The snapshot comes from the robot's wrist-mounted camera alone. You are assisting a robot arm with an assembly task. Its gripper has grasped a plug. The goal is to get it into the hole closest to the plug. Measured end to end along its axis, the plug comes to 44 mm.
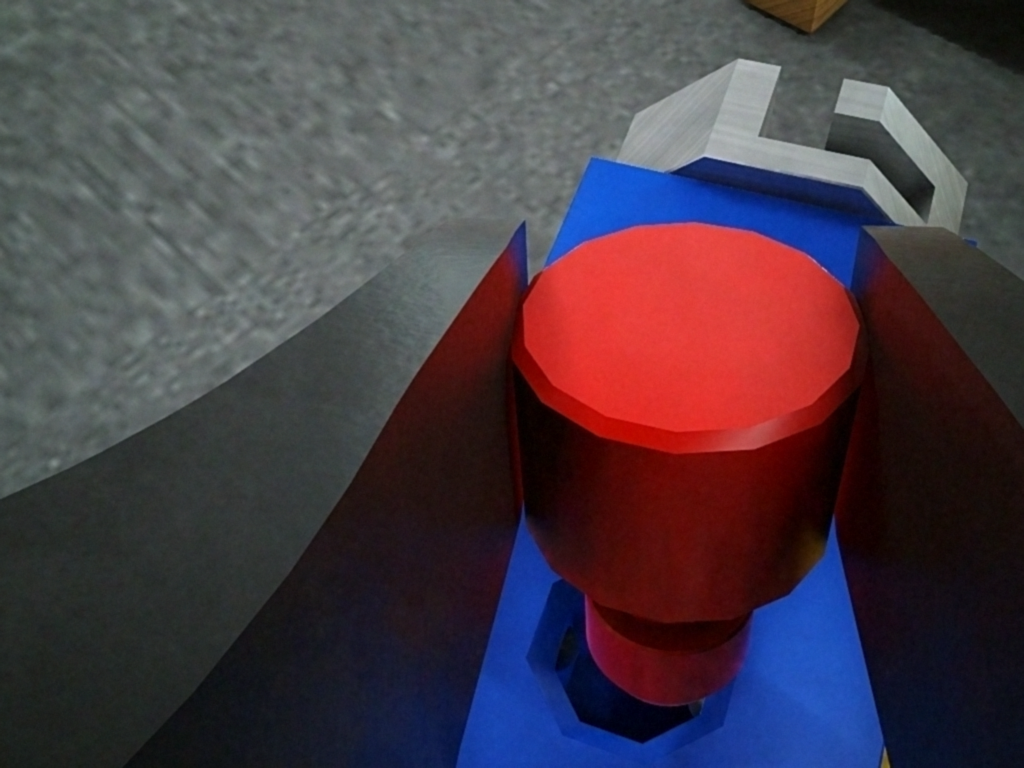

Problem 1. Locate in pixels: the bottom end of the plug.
(665,653)
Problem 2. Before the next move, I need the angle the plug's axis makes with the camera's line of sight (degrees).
33
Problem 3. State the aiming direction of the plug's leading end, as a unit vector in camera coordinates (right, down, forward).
[0.06, 0.74, 0.67]
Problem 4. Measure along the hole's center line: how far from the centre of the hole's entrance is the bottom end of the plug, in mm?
7 mm
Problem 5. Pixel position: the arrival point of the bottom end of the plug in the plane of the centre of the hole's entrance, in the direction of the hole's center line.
(662,673)
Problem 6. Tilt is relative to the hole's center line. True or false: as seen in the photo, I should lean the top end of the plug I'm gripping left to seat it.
False
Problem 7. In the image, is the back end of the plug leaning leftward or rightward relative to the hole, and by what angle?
Leftward, 2°
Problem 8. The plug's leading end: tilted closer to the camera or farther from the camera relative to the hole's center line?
closer
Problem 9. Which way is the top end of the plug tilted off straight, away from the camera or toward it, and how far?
Away from the camera, 16 degrees
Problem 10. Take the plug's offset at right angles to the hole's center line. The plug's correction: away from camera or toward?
Away from the camera.
